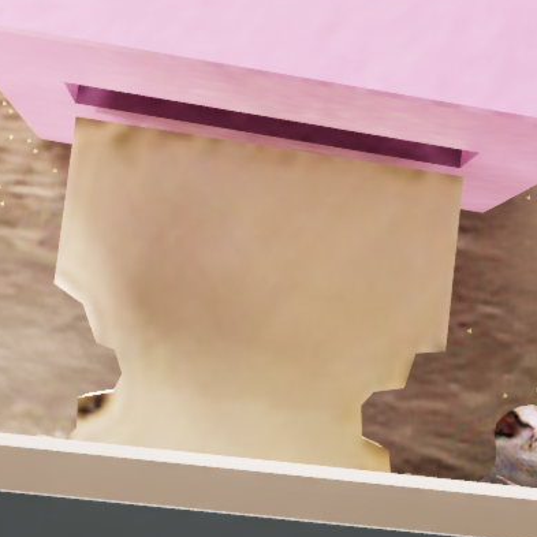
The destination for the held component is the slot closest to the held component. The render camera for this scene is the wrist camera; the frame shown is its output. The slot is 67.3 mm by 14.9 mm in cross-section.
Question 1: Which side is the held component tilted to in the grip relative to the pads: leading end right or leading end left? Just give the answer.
Right
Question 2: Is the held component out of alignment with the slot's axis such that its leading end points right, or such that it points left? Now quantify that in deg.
Left, 1°
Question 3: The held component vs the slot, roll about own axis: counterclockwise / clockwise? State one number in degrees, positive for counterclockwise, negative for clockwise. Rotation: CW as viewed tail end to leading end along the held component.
0
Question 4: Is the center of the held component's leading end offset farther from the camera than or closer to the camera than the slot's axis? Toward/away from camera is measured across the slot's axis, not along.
Farther
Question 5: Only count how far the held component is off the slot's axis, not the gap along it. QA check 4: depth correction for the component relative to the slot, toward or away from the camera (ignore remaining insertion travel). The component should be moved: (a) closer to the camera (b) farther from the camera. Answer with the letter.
a
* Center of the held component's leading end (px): (270, 151)
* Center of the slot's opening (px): (271, 127)
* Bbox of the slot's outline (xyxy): [63, 81, 480, 168]
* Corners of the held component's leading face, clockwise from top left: (76, 114), (463, 174), (447, 186), (84, 129)
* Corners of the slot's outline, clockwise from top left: (63, 81), (480, 152), (459, 168), (75, 103)
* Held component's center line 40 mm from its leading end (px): (234, 388)
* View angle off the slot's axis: 78°
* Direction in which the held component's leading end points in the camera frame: [0.14, -0.98, 0.16]
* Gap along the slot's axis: 3.4 mm
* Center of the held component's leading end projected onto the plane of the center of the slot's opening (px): (273, 132)
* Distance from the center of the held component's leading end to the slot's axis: 4.1 mm
